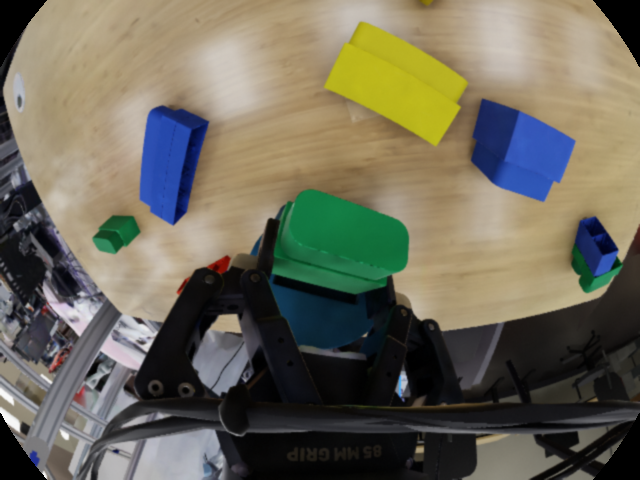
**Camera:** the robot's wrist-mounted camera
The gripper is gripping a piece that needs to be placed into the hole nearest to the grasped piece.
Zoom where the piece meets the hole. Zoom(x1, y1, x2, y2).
zoom(210, 170, 390, 350)
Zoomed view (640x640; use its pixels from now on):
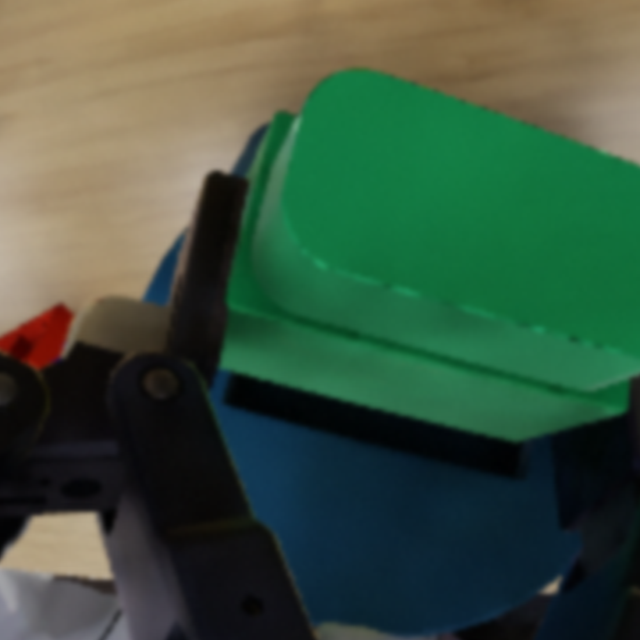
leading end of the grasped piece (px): (379,324)
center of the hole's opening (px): (392,369)
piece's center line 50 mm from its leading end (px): (493,237)
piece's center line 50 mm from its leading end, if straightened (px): (418,191)
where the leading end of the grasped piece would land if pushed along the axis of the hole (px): (366,368)

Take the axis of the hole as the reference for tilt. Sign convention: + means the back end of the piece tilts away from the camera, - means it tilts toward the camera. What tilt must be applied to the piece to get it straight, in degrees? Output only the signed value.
+3

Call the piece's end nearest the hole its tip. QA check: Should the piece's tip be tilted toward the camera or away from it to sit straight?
The tip should be tilted 3° toward the camera.

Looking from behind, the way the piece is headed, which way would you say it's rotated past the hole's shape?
Counterclockwise.

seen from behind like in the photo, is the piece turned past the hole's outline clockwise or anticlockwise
anticlockwise

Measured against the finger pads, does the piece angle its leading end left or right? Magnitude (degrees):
right, 1°

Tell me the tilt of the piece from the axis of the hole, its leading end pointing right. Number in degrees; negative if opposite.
-13

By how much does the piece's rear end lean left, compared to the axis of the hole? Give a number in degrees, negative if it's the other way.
-13
